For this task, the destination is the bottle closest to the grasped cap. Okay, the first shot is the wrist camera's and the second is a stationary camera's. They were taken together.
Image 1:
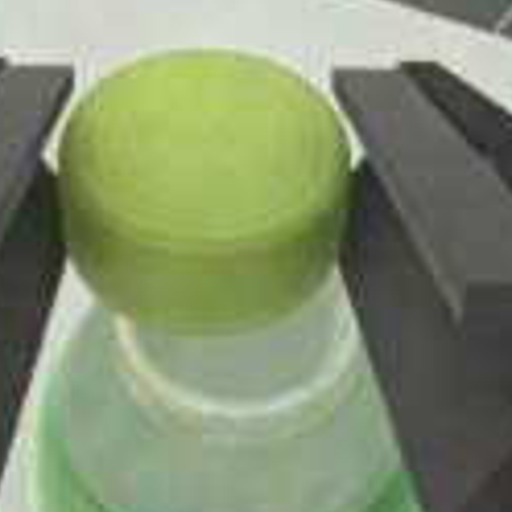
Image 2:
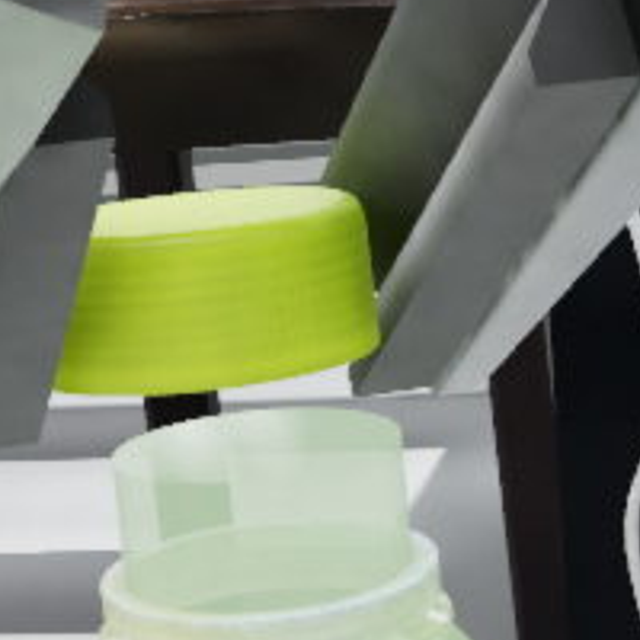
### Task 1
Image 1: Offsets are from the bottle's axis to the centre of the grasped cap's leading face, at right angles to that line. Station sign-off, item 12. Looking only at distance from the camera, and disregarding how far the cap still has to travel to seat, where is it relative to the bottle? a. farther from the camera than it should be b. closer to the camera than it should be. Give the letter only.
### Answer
b
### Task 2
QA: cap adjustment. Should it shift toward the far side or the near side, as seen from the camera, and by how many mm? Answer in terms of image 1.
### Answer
Far side, 2.2 mm
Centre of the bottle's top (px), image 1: (239, 254)
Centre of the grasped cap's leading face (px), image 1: (203, 221)
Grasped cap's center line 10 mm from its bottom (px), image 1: (204, 158)
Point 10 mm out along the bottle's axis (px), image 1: (241, 200)
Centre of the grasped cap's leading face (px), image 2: (204, 357)
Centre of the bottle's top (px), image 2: (255, 443)
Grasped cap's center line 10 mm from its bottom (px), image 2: (192, 243)
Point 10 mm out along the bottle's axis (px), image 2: (244, 333)
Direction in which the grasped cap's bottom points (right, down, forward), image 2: [0.11, 0.99, 0.13]
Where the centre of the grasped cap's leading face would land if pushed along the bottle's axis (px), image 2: (214, 456)
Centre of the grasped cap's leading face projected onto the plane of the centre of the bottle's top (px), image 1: (203, 268)
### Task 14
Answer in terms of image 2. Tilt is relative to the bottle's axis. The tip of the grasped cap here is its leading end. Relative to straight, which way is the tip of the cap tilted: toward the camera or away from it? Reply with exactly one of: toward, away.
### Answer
toward
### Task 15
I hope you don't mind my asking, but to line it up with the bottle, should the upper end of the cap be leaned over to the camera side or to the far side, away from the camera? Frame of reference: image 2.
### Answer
Camera side
